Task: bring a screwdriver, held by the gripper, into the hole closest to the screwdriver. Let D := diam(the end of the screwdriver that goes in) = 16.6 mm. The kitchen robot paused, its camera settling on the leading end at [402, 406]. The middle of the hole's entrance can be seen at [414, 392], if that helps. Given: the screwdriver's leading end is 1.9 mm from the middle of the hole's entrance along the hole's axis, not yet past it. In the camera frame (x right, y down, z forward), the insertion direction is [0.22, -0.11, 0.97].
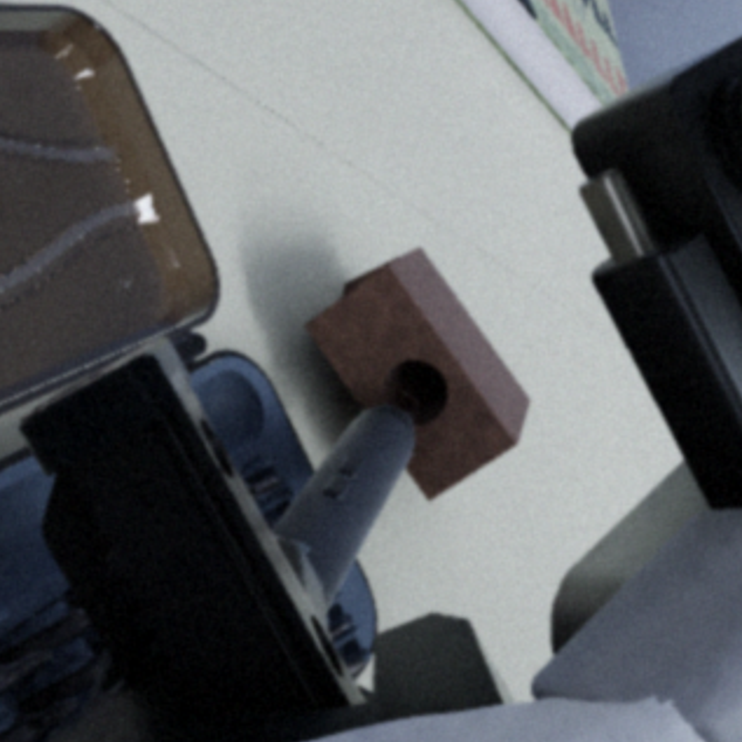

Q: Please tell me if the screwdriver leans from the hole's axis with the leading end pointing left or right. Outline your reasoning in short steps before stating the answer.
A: Leading end at [402, 406]
50 mm back along its center line: [351, 486]
If it were straight, that would be at [357, 464]
The difference has a component of 6.6 px left
At about 4.52 px/mm, that's 6.6 / 4.52 = 1.5 mm
Its back end leans asin(1.5 / 50) = 2° that way, so its leading end points right
=> Right
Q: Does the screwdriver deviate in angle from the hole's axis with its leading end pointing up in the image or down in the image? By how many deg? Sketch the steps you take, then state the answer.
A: Leading end at [402, 406]
50 mm back along its center line: [351, 486]
If it were straight, that would be at [357, 464]
The difference has a component of 23.7 px down in the image
At about 4.51 px/mm, that's 23.7 / 4.51 = 5.3 mm
Its back end leans asin(5.3 / 50) = 6° that way, so its leading end points up in the image
=> Up, 6°
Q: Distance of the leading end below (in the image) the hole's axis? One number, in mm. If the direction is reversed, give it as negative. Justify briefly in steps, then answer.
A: Leading end at [402, 406], hole at [414, 392]
Gap along the axis ≈ 1.9 mm
Pushed straight in, it lands at [403, 404]
Its miss has a component of 12.7 px down in the image
Scale that way ≈ 3.72 px/mm
Offset = 12.7 / 3.72 = 3.4 mm
=> 3.4
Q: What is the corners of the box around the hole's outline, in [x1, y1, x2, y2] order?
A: [382, 360, 447, 425]
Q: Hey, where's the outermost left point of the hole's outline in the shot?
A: [381, 391]
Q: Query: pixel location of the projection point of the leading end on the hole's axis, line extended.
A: [413, 394]
